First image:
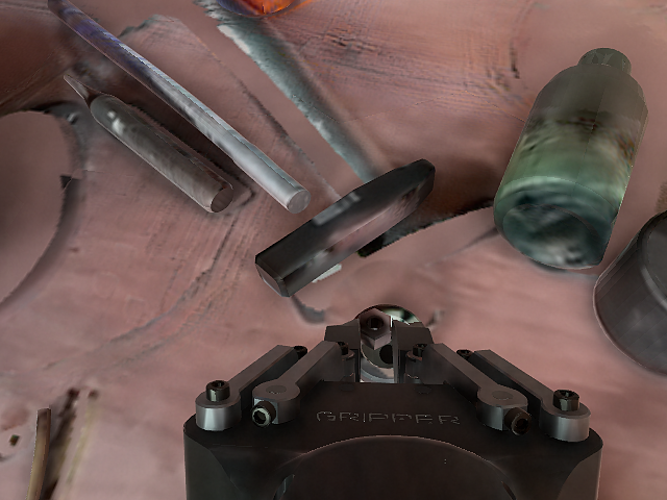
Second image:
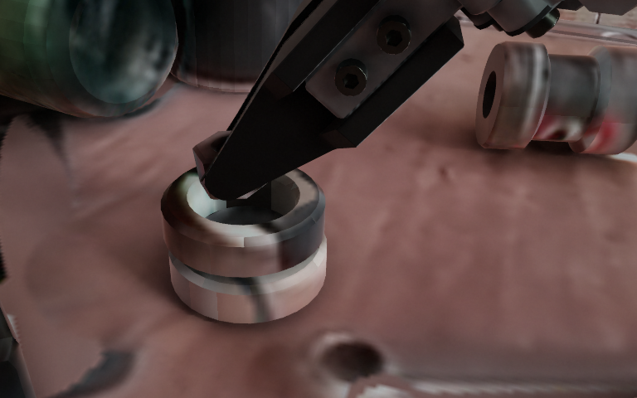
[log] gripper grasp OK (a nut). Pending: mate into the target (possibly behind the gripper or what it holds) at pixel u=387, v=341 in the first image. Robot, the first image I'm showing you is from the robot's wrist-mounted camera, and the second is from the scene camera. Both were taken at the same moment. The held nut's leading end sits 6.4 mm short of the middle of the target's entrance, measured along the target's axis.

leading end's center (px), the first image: (374, 334)
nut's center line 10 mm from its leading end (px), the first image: (374, 322)
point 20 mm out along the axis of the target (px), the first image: (390, 323)
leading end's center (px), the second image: (235, 184)
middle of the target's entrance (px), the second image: (243, 193)
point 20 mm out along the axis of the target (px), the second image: (241, 115)
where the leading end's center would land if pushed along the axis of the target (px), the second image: (236, 208)
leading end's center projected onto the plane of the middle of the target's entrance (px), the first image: (373, 339)
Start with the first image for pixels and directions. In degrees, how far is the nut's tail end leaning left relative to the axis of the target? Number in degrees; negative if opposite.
1.2
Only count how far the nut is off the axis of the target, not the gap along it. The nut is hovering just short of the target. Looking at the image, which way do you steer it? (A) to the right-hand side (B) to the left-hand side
A
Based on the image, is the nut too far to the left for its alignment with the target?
Yes
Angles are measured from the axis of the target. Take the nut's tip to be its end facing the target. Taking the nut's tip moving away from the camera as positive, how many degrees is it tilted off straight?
-7.7°
